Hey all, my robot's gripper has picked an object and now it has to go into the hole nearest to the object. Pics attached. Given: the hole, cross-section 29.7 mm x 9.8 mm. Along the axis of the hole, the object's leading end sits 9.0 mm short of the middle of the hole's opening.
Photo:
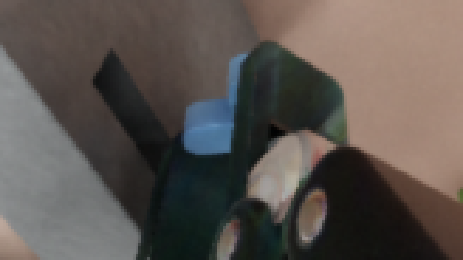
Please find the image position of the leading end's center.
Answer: (184,130)
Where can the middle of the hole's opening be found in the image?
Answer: (135,113)
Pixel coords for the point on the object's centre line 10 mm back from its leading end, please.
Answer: (230,123)
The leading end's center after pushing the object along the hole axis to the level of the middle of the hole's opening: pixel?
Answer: (149,134)
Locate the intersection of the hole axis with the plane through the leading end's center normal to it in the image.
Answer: (171,108)
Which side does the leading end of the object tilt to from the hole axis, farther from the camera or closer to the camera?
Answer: closer
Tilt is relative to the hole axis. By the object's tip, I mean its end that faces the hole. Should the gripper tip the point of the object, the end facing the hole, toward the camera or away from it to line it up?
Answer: Away from it
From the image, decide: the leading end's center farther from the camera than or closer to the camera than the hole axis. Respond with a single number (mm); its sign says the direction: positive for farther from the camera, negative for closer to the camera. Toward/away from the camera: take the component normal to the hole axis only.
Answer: 5
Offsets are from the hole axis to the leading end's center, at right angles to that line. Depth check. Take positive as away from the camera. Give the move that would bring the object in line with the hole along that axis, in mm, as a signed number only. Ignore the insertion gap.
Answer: -5
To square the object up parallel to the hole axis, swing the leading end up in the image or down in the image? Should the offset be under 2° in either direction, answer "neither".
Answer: neither
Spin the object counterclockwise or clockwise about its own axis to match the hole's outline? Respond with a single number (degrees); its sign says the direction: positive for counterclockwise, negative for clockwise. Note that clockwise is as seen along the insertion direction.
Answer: 1
